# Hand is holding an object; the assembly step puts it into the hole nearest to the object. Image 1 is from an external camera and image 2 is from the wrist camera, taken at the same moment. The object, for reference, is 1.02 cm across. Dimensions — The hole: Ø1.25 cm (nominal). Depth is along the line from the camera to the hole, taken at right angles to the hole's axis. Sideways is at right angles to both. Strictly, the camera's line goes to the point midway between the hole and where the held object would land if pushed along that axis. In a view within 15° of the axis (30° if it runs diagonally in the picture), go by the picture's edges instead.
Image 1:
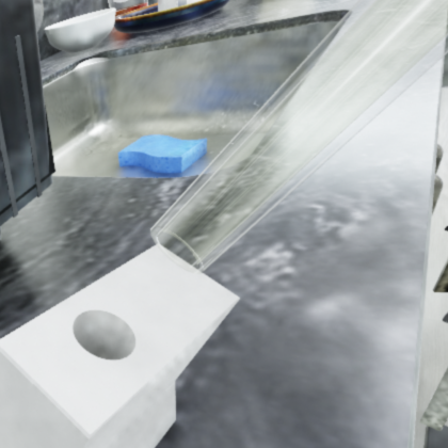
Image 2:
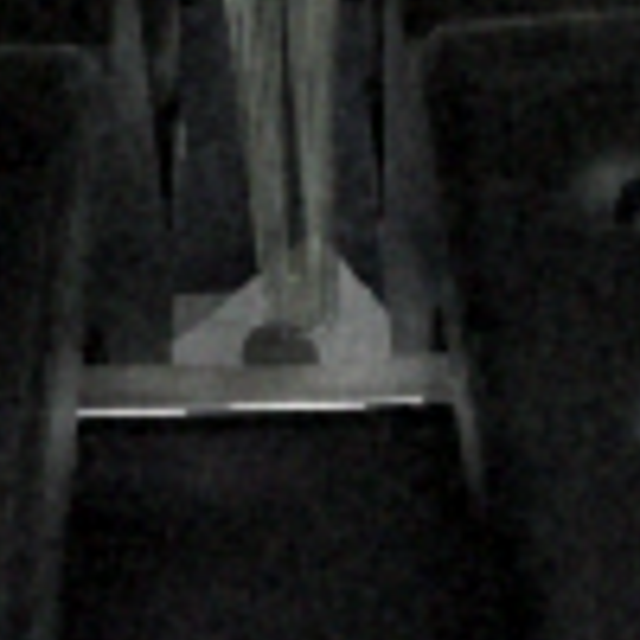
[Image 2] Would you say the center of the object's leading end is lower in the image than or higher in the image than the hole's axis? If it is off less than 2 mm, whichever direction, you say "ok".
ok
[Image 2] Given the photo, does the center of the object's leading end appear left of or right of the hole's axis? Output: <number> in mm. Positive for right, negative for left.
-3.8
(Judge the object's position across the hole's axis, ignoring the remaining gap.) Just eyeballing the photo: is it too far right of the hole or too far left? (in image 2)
It's too far left.
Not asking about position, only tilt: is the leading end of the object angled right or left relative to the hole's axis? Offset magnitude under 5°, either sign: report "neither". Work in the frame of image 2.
Right
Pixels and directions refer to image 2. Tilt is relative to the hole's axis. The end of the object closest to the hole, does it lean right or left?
It leans right.
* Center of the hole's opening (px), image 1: [104, 333]
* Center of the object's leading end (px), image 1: [176, 250]
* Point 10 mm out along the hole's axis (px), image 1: [122, 297]
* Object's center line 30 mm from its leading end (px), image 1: [373, 54]
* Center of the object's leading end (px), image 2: [301, 309]
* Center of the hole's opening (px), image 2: [280, 360]
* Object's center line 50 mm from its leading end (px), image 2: [294, 196]
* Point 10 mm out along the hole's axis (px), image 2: [300, 343]
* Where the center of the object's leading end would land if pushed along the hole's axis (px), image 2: [255, 349]
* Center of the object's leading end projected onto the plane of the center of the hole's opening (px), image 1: [124, 341]
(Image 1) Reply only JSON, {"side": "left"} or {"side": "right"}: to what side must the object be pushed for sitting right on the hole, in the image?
{"side": "left"}
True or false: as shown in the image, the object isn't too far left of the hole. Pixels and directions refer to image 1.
True
